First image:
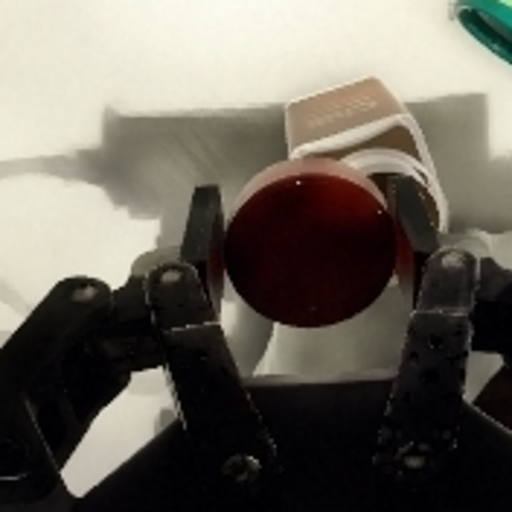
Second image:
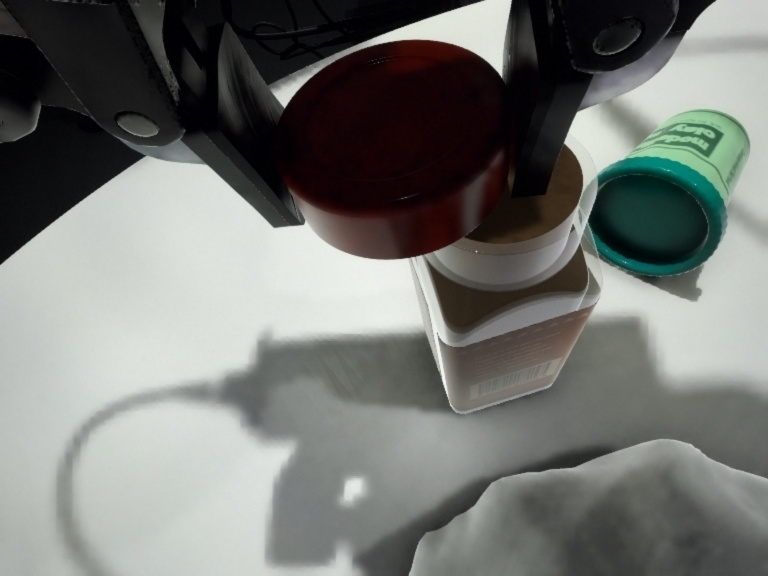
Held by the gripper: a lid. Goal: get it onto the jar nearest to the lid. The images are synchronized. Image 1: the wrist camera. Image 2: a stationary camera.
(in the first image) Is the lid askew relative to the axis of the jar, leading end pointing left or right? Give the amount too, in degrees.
right, 1°

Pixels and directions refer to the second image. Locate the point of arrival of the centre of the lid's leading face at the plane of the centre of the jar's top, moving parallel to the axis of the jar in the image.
(402, 185)

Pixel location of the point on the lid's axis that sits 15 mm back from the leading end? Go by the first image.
(311, 256)

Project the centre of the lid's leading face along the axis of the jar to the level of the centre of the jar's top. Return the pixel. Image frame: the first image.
(308, 227)

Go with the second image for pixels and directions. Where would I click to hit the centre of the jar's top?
(500, 178)

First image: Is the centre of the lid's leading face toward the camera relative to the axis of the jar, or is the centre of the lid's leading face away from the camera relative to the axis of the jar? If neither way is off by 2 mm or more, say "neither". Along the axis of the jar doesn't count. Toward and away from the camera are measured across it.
toward

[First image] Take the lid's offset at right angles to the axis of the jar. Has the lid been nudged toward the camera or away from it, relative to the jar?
Toward it

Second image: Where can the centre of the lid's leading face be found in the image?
(399, 171)

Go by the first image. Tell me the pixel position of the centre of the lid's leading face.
(309, 233)

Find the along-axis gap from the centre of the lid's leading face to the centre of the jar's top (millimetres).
4.3 mm

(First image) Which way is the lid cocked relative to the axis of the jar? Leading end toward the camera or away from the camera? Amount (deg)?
toward, 1°

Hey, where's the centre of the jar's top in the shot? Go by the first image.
(382, 227)

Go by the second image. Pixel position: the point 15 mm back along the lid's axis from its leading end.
(386, 113)

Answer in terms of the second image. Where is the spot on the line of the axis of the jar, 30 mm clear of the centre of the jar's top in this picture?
(510, 42)

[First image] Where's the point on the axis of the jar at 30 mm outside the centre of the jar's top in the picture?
(401, 272)

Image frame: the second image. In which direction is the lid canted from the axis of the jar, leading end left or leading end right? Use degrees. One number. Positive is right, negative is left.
1
